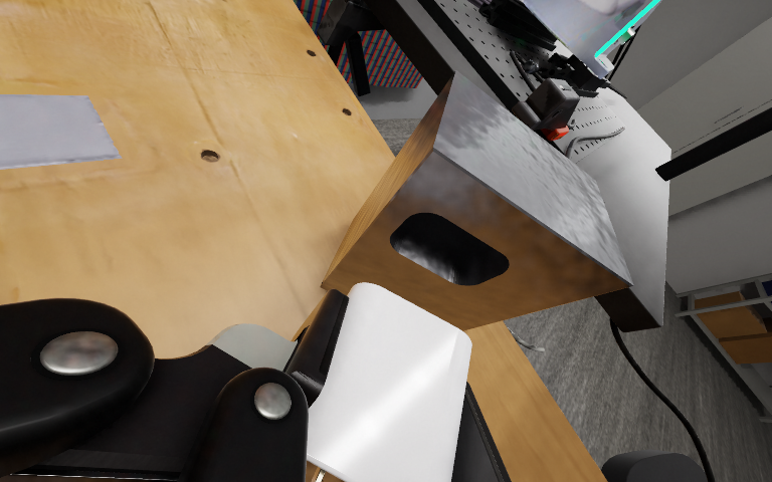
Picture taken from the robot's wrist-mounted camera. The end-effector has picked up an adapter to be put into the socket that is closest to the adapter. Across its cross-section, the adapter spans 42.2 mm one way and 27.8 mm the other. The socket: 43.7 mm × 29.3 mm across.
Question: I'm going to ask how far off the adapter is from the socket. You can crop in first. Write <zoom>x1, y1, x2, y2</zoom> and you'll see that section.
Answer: <zoom>250, 70, 640, 460</zoom>
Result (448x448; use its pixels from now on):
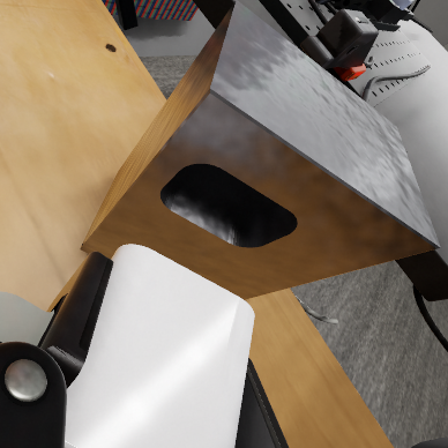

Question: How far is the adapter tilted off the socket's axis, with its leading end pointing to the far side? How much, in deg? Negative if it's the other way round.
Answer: 7

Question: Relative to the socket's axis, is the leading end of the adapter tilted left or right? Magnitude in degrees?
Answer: 6 degrees right

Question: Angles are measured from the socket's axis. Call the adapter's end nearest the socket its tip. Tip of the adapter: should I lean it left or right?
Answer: Left.
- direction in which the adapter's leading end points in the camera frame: [0.36, -0.65, 0.66]

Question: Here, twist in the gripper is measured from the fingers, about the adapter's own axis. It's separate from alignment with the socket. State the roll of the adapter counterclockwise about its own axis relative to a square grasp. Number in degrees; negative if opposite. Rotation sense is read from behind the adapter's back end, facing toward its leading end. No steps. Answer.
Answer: 12
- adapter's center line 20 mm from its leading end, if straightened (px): (159, 366)

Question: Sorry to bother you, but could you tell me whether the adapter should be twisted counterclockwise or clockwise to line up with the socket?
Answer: Clockwise

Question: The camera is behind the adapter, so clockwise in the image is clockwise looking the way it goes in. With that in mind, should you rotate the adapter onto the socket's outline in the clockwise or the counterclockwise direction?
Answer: Rotate it in the clockwise direction.
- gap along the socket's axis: 29.3 mm

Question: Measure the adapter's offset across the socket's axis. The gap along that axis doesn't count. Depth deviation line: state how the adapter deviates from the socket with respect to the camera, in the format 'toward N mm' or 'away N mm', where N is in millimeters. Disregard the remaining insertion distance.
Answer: away 4.2 mm

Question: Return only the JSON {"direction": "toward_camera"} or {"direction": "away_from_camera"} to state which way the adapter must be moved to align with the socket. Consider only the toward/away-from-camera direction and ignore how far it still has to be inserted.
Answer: {"direction": "toward_camera"}

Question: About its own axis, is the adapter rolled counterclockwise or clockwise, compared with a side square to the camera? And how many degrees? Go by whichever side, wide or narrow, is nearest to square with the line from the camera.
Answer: 12 degrees clockwise
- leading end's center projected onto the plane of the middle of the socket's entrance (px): (195, 212)
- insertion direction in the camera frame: [0.27, -0.75, 0.60]
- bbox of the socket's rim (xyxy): [160, 163, 297, 247]
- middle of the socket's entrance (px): (225, 211)
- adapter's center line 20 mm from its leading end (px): (151, 361)
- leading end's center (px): (176, 291)
